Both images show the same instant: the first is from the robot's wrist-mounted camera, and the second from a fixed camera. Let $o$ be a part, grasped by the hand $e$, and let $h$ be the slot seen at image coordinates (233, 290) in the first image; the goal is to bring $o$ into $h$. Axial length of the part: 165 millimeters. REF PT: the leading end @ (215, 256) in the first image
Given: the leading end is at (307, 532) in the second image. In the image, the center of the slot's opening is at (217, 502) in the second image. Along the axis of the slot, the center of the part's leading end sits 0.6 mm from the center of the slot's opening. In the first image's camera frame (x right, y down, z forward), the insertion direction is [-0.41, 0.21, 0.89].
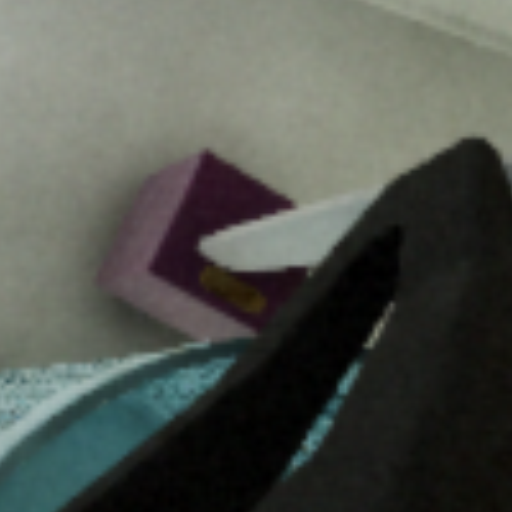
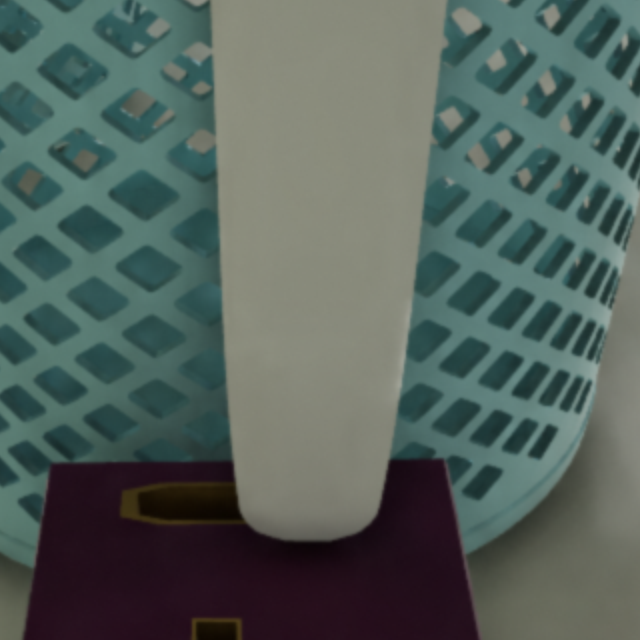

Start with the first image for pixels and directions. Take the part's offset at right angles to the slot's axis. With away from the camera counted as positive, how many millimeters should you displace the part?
2.7 mm

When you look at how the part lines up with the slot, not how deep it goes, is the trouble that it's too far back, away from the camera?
No

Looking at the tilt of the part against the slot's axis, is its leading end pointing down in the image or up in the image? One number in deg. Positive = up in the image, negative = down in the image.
1

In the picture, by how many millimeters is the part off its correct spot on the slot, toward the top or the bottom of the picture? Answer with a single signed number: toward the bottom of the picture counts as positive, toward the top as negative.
-6.7 mm

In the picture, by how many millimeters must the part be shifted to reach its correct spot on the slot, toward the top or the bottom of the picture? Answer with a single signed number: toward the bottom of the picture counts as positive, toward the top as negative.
+6.7 mm

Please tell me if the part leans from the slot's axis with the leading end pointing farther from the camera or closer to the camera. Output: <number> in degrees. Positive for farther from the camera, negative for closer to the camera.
0
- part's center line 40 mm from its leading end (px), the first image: (316, 237)
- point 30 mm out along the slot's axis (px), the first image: (308, 279)
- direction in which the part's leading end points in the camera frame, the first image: [-0.40, 0.20, 0.89]
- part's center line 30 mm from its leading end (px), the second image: (316, 130)
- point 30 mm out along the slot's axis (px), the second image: (205, 118)
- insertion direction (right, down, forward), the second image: [0.10, 0.78, 0.61]
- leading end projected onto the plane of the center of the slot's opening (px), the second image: (307, 538)
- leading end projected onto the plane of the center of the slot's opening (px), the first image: (214, 256)
